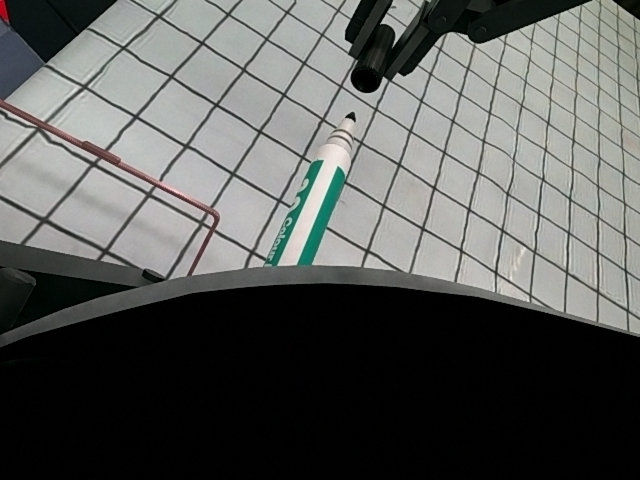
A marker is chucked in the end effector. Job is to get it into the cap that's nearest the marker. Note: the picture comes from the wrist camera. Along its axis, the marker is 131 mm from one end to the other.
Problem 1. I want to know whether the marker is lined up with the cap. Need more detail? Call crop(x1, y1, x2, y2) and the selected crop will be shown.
crop(280, 20, 420, 160)
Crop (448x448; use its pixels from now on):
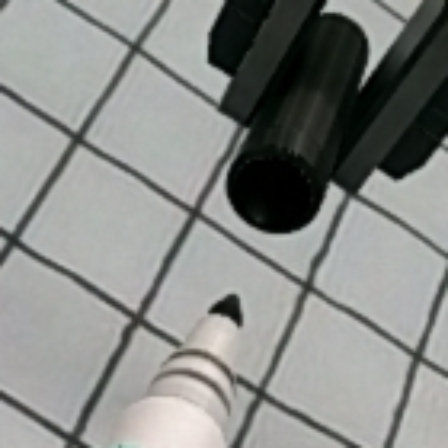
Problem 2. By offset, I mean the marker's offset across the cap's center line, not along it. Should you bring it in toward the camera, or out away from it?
Out away from it
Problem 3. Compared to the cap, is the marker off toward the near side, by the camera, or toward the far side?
Toward the near side, 3 mm.
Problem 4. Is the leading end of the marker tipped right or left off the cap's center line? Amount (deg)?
right, 1°
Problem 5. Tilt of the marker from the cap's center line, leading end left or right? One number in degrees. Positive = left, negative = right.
-1
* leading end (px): (234, 297)
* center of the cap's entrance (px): (272, 193)
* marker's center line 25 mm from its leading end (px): (185, 411)
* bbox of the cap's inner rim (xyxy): [234, 157, 311, 227]
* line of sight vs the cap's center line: 37°
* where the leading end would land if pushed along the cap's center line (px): (282, 180)
